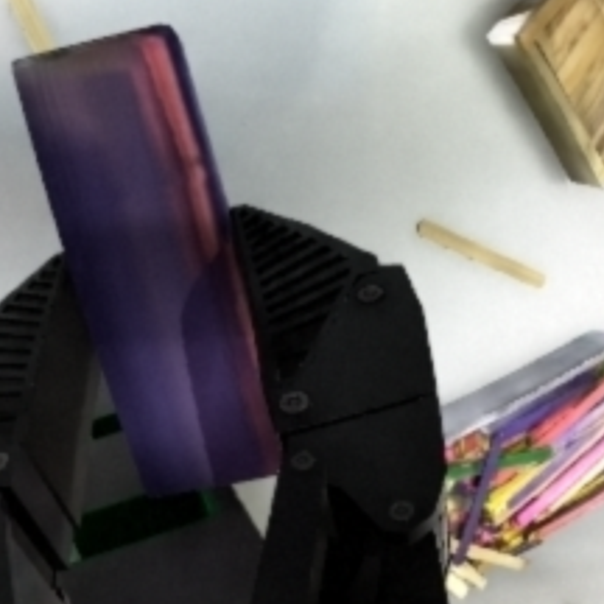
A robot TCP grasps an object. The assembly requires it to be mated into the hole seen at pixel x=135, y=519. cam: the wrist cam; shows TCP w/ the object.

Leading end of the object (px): [222, 467]
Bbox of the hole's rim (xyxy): [62, 476, 214, 563]
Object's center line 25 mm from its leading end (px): [201, 399]
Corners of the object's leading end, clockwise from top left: [153, 460], [290, 432], [299, 474], [150, 502]
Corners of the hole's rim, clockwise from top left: [62, 521], [195, 476], [214, 513], [69, 563]
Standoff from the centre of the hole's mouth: 9.4 mm
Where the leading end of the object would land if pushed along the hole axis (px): [230, 492]
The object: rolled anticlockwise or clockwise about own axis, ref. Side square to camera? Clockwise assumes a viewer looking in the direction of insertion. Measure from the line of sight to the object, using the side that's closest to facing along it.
Clockwise
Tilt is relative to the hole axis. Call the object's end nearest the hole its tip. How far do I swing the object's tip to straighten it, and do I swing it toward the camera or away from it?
5°, toward the camera
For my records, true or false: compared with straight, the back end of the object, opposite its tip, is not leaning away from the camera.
True
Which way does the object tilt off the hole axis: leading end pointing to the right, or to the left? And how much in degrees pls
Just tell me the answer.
0°
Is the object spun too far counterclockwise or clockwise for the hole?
Clockwise
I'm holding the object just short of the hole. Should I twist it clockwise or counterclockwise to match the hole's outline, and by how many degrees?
Counterclockwise, 16 degrees.
